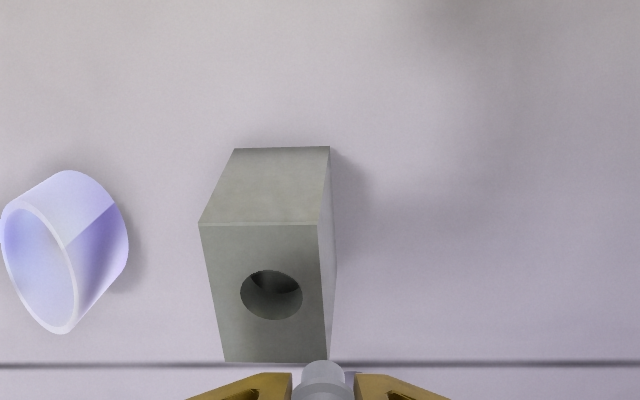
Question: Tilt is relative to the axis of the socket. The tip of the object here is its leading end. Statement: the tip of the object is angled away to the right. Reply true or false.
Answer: false

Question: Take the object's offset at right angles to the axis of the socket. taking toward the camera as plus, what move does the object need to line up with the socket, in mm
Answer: +4.7 mm

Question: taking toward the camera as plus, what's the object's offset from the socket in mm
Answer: -4.7 mm

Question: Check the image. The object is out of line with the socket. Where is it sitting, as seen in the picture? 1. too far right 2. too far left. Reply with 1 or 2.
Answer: 1

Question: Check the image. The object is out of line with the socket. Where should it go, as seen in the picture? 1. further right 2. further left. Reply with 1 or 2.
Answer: 2

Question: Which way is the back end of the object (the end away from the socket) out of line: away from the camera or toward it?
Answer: Toward it

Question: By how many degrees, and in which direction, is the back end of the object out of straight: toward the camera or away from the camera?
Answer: 4°, toward the camera

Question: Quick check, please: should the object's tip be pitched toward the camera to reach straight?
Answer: Yes
